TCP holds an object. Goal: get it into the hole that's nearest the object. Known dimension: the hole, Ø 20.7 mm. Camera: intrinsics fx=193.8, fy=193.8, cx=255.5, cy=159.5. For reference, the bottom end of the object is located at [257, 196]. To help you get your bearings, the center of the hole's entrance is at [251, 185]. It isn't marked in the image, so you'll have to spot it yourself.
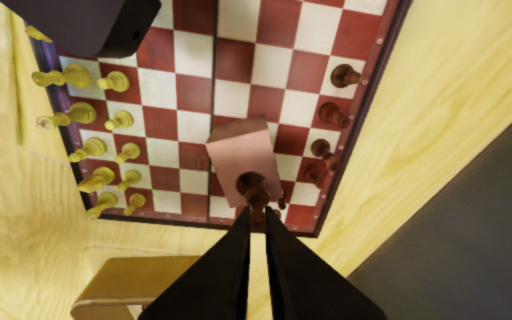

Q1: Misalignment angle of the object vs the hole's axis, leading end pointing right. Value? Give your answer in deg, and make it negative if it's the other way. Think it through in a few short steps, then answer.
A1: Leading end at [257, 196]
20 mm back along its center line: [257, 217]
If it were straight, that would be at [258, 218]
The difference has a component of 0.2 px left
At about 1.82 px/mm, that's 0.2 / 1.82 = 0.1 mm
Its rear end leans asin(0.1 / 20) = 0° that way
Final answer: 0
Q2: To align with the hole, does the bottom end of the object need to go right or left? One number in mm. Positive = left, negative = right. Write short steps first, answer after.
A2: Leading end at [257, 196], hole at [251, 185]
Gap along the axis ≈ 8.4 mm
Pushed straight in, it lands at [257, 188]
Its miss has a component of 5.9 px right
Scale that way ≈ 1.48 px/mm
Offset = 5.9 / 1.48 = 4.0 mm
Final answer: 4.0
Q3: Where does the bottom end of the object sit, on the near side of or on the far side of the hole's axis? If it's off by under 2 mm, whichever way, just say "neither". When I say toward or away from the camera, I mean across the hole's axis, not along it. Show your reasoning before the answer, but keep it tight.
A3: Leading end at [257, 196], hole at [251, 185]
Gap along the axis ≈ 8.4 mm
Pushed straight in, it lands at [257, 188]
Its miss has a component of 3.3 px to the far side
Scale that way ≈ 1.23 px/mm
Offset = 3.3 / 1.23 = 2.7 mm
Final answer: Far side
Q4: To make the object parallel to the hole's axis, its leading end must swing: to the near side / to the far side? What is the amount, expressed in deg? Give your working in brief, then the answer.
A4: If it were straight, the object would be seen about 37° from end-on
It's seen about 36° from end-on
Its rear end leans 37 - 36 = 1° to the near side, so its leading end points to the far side
Final answer: 1° to the near side
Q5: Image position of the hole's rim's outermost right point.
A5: [266, 185]
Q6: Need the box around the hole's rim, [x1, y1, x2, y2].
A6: [235, 171, 266, 197]
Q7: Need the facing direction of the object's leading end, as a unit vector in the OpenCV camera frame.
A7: [-0.01, -0.43, 0.90]
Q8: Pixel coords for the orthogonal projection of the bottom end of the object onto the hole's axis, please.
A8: [251, 192]
